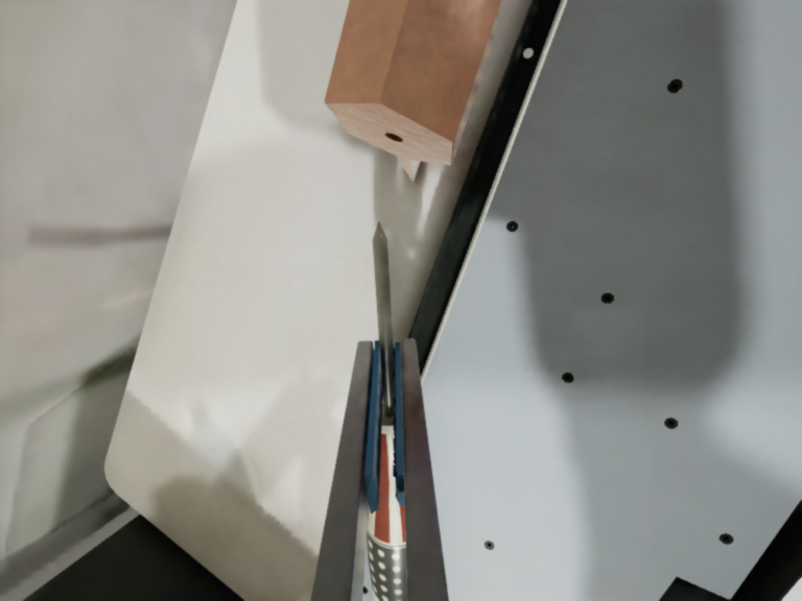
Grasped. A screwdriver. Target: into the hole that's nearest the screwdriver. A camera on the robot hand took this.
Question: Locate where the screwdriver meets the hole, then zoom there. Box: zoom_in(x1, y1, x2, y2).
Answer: zoom_in(240, 120, 480, 360)
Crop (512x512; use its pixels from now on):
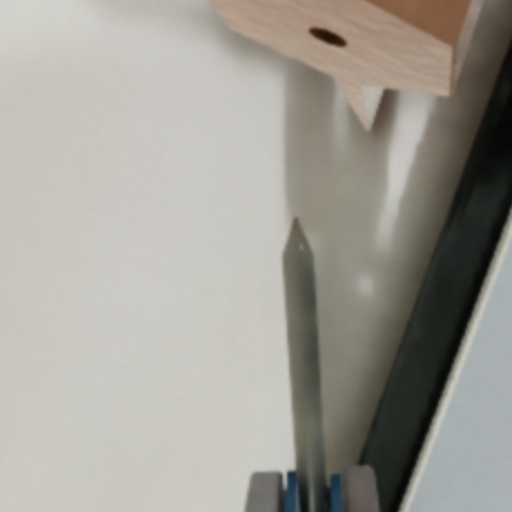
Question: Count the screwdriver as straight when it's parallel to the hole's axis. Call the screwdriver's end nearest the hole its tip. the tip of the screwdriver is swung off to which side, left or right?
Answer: left
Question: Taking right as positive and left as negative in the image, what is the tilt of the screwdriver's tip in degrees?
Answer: -21°
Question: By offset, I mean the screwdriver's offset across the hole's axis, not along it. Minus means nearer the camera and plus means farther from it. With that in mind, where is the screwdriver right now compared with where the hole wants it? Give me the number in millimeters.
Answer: +2.2 mm
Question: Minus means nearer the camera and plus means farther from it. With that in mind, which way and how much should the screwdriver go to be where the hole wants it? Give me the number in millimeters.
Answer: -2.2 mm
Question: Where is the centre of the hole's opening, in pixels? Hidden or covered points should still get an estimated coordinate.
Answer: (328, 37)
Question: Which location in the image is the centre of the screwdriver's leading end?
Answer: (295, 213)
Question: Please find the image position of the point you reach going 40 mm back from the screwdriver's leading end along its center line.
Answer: (307, 437)
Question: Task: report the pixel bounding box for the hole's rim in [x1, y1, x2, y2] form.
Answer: [308, 27, 347, 46]
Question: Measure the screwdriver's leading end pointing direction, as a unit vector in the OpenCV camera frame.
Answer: [-0.04, -0.97, -0.23]
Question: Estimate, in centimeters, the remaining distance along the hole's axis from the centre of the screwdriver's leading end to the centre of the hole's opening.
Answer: 2.73 cm
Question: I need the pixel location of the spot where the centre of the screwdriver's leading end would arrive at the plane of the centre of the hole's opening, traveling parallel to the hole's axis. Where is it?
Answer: (345, 48)
